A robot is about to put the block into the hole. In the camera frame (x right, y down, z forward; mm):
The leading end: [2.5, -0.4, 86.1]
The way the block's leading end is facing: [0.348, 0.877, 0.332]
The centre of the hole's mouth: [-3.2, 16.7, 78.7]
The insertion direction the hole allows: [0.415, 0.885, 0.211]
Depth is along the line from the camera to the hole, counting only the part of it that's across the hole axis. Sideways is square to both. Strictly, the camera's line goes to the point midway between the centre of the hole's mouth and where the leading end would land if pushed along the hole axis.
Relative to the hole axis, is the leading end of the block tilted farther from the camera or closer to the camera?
farther

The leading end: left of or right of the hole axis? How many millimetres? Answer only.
right, 12.9 mm

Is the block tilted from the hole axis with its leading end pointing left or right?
left

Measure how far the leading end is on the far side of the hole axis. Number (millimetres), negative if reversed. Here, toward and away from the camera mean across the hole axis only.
9.4
